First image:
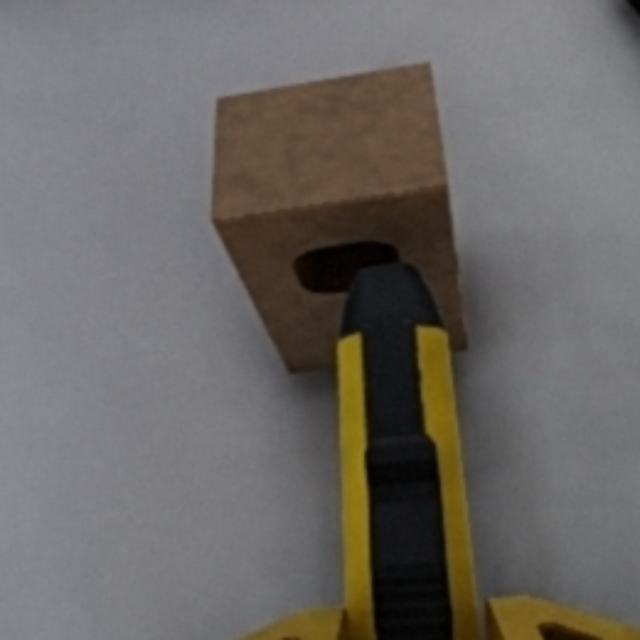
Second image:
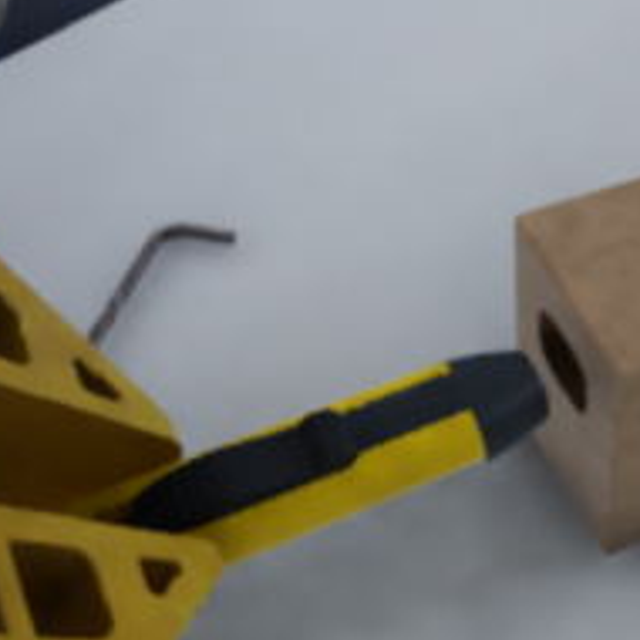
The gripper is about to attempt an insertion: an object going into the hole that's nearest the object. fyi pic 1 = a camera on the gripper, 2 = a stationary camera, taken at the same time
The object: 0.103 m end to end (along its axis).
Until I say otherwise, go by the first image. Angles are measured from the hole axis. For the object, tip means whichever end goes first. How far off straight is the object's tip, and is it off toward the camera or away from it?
5°, toward the camera

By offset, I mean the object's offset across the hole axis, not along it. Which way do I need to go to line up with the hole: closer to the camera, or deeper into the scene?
Deeper into the scene.

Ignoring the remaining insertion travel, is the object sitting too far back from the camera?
No.

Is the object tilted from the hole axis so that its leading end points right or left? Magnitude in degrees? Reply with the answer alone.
1° right

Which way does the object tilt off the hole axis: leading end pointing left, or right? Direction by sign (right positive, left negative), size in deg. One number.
1

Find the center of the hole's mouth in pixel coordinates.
[347, 268]

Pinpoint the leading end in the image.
[388, 277]

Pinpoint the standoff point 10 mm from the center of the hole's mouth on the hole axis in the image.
[351, 326]

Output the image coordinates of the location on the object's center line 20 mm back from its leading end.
[398, 415]

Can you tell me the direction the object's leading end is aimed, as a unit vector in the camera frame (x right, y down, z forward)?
[-0.05, -0.90, 0.43]

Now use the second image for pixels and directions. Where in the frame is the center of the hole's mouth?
[562, 361]

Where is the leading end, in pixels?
[537, 383]

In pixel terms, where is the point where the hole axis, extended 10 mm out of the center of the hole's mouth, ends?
[496, 385]

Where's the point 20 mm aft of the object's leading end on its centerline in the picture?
[394, 440]

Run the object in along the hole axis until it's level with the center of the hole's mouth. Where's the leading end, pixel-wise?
[583, 367]

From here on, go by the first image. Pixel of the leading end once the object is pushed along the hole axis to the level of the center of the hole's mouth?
[385, 238]

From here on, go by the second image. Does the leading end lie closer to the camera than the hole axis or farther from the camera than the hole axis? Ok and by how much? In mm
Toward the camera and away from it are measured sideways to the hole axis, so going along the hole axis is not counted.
8.4 mm closer

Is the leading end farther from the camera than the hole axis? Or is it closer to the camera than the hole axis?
Closer
